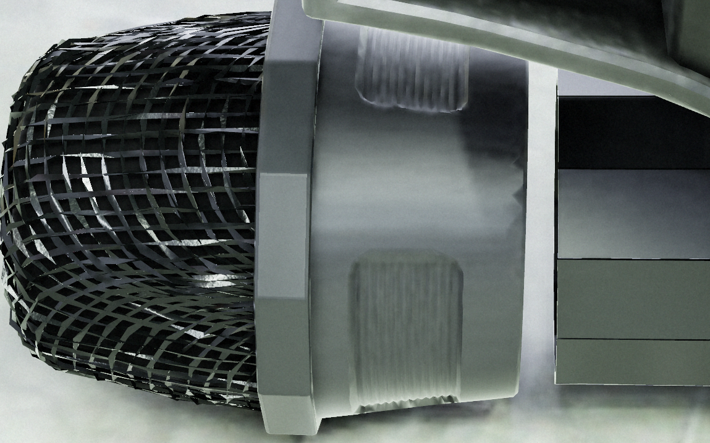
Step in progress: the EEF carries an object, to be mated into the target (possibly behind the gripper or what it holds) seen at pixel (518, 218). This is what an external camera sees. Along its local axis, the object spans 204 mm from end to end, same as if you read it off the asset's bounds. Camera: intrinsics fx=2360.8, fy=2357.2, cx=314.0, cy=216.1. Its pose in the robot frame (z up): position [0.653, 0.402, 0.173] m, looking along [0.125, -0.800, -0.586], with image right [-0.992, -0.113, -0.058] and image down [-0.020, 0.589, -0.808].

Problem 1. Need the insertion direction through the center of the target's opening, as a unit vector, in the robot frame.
[1.00, 0.04, 0.04]
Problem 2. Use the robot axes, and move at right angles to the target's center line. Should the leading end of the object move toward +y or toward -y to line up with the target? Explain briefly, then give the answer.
Move toward the bottom of the picture ≈ -0.7 mm, along [0.01, 0.59, -0.81]
Move further from the camera ≈ -3.1 mm, along [0.06, -0.81, -0.59]
y: -0.7 × 0.59 + -3.1 × -0.81 = 2.1 mm
Final answer: +y
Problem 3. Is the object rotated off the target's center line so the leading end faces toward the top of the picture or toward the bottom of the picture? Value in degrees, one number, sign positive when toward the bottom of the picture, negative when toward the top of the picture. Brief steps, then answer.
Leading end at (553, 225)
10 mm back along its center line: (640, 224)
If it were straight, that would be at (640, 227)
The difference has a component of 2.8 px toward the top of the picture
At about 8.64 px/mm, that's 2.8 / 8.64 = 0.3 mm
Its rear end leans asin(0.3 / 10) = 2° that way, so its leading end points toward the bottom of the picture
Final answer: +2
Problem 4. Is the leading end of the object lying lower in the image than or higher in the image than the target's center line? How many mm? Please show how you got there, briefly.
Leading end at (553, 225), target at (518, 218)
Gap along the axis ≈ 4.2 mm
Pushed straight in, it lands at (517, 224)
Its miss has a component of 6.4 px toward the bottom of the picture
Scale that way ≈ 8.66 px/mm
Offset = 6.4 / 8.66 = 0.7 mm
Final answer: 0.7 mm lower
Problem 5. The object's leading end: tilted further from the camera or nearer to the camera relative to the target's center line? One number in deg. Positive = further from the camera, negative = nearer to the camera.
+1
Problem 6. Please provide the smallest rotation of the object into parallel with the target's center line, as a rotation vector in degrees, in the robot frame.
[0, -2, -1]
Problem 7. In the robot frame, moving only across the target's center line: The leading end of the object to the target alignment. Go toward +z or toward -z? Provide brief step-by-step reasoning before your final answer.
Move toward the bottom of the picture ≈ -0.7 mm, along [0.01, 0.59, -0.81]
Move further from the camera ≈ -3.1 mm, along [0.06, -0.81, -0.59]
z: -0.7 × -0.81 + -3.1 × -0.59 = 2.4 mm
Final answer: +z
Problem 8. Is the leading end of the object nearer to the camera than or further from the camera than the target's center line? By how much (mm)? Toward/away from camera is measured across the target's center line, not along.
Unclear from this view: somewhere between 6.0 mm nearer and 19.0 mm further. A closer look or another angle would help.
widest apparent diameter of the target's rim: 350 px
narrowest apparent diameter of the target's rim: 7 px
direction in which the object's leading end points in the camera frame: [-1.00, 0.01, 0.08]
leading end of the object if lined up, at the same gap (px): (554, 219)
